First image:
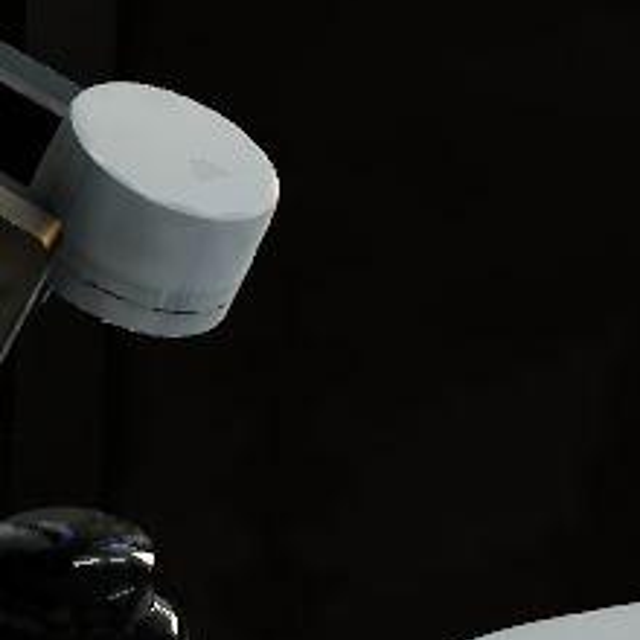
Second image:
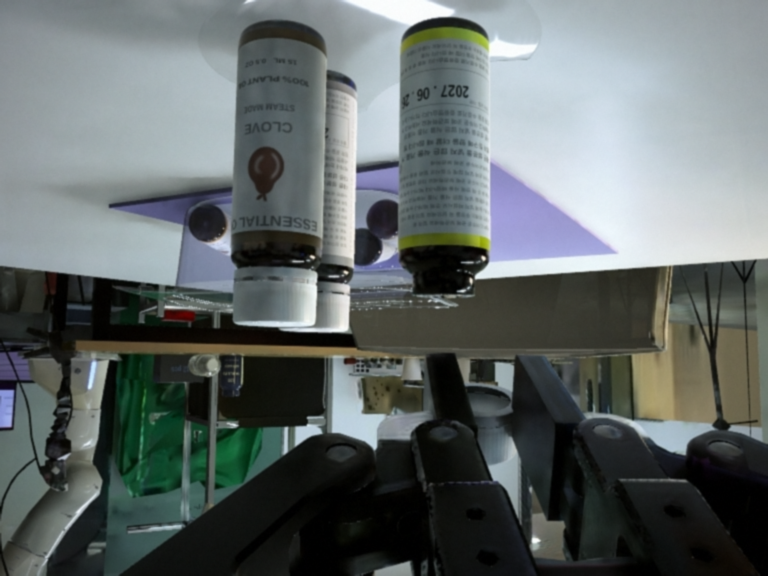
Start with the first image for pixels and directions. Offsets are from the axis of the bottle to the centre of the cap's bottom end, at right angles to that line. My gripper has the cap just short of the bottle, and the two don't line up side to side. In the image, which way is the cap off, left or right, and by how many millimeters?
Right, 4 mm
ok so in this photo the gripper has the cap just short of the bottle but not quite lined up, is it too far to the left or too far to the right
too far to the right
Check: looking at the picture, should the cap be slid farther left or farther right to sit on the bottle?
Farther left
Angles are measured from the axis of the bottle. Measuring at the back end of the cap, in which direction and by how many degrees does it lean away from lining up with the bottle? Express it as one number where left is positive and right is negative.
-20°
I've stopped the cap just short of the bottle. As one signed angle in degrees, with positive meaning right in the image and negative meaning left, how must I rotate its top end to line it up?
-20°
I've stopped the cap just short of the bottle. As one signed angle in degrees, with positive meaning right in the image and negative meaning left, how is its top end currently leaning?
20°
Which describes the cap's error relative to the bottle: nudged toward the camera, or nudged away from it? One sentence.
It's nudged away from the camera.
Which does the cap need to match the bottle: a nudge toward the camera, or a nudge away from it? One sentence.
It needs a nudge toward the camera.
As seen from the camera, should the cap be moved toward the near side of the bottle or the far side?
near
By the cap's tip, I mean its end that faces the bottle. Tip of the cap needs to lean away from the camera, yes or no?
No
